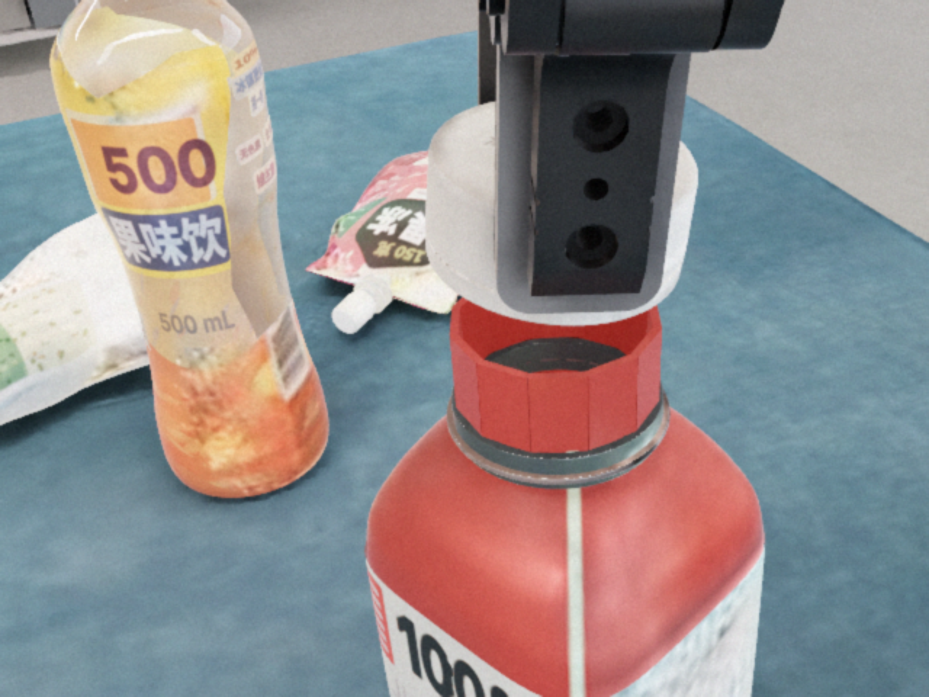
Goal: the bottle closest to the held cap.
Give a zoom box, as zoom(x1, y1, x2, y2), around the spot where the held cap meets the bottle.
zoom(310, 90, 720, 500)
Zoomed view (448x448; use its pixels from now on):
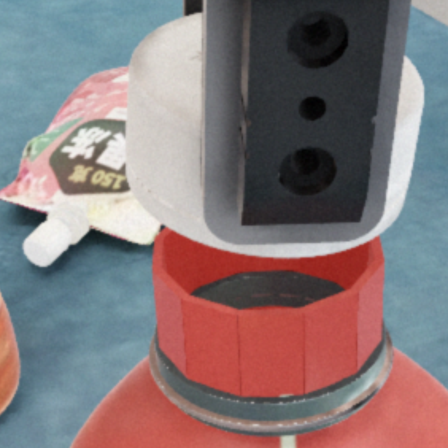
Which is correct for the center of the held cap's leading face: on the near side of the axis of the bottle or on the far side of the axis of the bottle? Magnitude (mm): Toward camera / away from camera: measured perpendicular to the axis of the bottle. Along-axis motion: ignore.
Far side, 1.6 mm
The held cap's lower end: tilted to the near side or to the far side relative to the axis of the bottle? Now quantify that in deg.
Far side, 3°
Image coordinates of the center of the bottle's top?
(266, 248)
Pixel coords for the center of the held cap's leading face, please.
(264, 176)
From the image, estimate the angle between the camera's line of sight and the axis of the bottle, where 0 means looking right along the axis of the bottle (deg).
57°
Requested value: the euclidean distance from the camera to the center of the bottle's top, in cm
17.6 cm
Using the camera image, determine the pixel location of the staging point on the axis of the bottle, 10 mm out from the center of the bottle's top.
(264, 190)
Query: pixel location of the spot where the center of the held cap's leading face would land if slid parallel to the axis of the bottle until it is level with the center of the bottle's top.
(266, 242)
